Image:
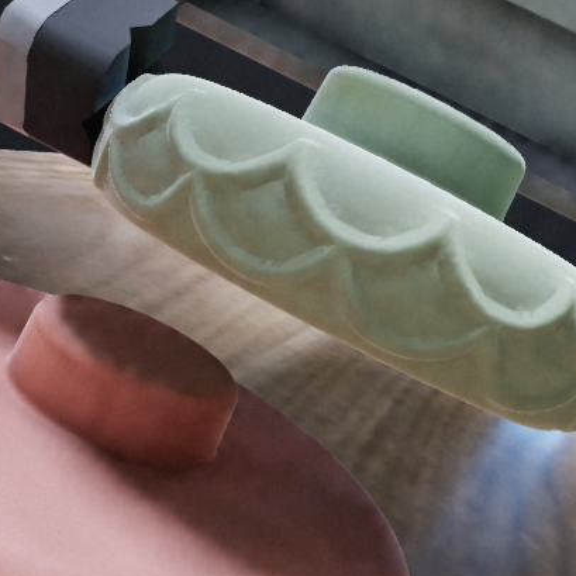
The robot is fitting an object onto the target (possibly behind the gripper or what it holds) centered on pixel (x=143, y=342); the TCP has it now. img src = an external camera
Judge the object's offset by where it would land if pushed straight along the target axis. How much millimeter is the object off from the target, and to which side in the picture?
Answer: 18 mm to the right
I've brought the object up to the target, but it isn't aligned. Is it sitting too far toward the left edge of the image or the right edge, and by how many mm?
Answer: The right edge, 18 mm
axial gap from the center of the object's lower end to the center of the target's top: 1.1 cm
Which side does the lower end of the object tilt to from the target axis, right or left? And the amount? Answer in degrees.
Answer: left, 1 degree
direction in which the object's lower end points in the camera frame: [-0.46, 0.88, 0.10]
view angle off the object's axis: 87 degrees
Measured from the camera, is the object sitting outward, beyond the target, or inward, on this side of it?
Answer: Outward
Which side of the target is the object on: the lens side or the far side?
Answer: the far side
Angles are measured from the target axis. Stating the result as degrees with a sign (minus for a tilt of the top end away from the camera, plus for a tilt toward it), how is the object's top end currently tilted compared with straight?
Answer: -8°
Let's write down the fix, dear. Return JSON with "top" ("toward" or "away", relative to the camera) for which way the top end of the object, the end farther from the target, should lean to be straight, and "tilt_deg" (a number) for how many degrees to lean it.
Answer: {"top": "toward", "tilt_deg": 8}
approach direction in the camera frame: [-0.44, 0.87, 0.24]
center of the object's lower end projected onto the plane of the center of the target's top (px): (284, 394)
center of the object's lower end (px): (325, 315)
